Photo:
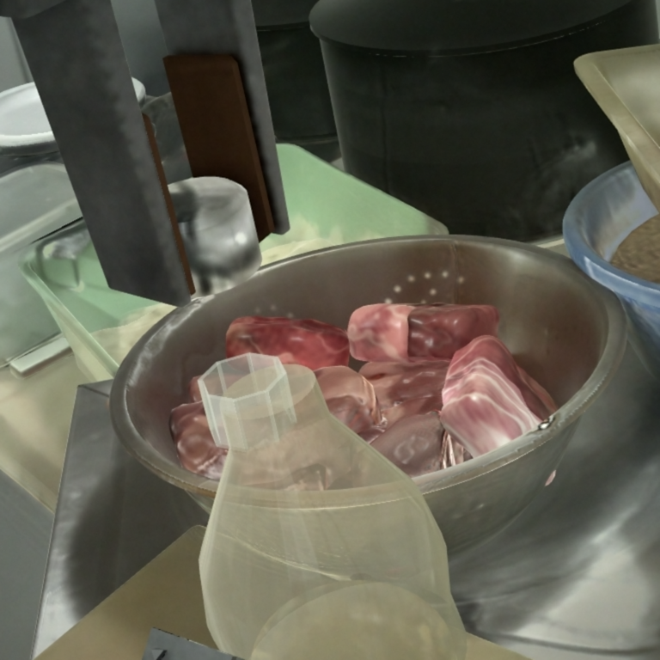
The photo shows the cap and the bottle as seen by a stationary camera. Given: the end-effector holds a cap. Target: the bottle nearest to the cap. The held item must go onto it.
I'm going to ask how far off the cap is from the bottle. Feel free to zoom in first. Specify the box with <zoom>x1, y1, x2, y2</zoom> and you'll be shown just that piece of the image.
<zoom>60, 150, 360, 450</zoom>
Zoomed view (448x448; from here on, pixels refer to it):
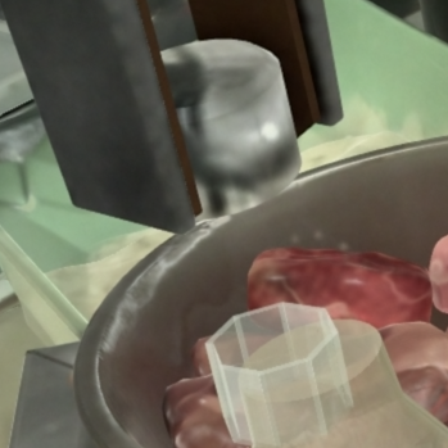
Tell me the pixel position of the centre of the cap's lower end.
[217, 176]
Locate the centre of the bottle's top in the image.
[270, 337]
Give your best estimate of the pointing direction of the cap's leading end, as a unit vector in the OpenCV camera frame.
[0.18, 0.85, 0.50]
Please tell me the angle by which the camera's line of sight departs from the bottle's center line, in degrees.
59.1
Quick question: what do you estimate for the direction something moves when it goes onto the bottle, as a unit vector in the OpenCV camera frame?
[0.16, 0.85, 0.50]
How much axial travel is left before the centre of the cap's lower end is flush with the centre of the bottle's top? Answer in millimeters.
32.7 mm
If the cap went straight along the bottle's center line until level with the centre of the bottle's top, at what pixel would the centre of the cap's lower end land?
[255, 334]
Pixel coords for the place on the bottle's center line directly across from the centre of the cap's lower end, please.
[233, 179]
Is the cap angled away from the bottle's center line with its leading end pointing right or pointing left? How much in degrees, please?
0.7 degrees right
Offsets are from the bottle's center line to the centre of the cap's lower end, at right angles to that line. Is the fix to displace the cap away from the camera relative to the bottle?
No
